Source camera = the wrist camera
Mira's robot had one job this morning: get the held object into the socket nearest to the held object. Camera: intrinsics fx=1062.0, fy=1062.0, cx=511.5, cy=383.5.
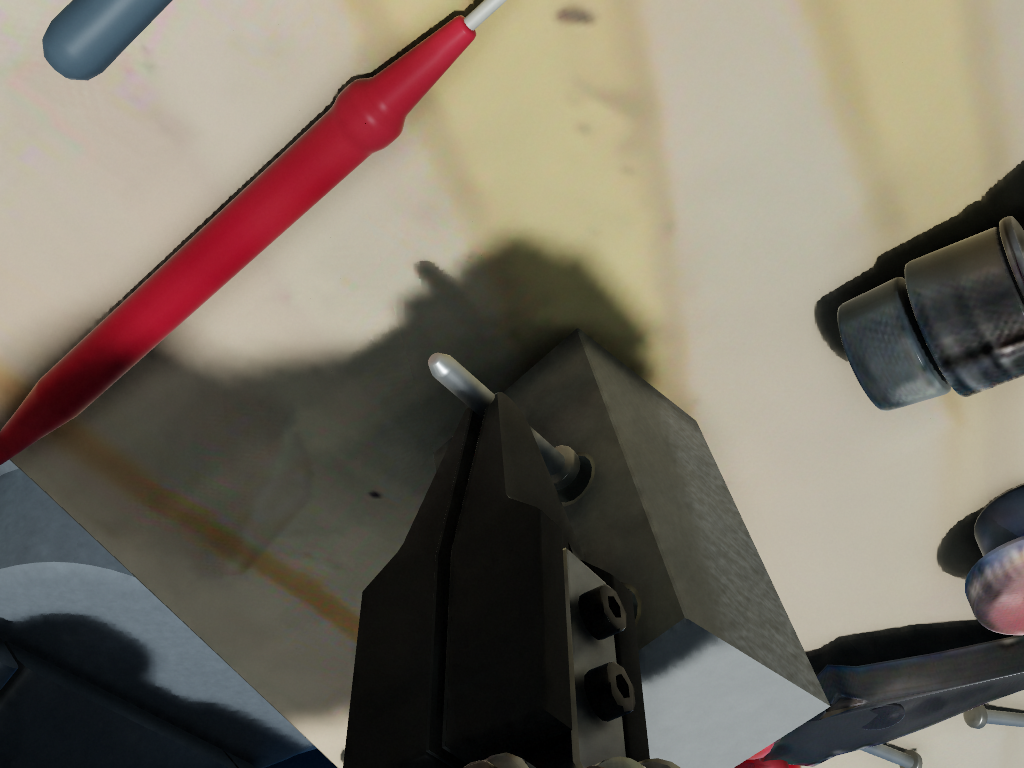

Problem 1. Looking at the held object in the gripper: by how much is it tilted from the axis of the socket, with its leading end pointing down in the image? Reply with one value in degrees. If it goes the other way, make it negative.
5.5
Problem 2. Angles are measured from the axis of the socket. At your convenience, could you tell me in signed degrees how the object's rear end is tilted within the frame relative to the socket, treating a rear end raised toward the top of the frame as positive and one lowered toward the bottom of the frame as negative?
+5.5°
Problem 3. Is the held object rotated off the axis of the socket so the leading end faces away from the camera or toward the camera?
away
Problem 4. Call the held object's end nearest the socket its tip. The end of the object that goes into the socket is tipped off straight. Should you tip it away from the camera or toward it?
toward
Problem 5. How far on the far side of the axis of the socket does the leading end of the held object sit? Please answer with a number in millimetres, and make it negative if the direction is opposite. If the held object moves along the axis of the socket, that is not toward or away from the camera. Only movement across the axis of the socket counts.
-0.7
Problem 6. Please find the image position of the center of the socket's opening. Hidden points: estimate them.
(571, 478)
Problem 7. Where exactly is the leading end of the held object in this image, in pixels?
(565, 473)
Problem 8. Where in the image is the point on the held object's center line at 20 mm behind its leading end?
(486, 404)
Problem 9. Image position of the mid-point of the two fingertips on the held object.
(499, 394)
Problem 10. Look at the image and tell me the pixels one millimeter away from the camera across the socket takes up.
4.0
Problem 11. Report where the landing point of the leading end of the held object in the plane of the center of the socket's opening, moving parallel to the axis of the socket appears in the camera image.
(574, 479)
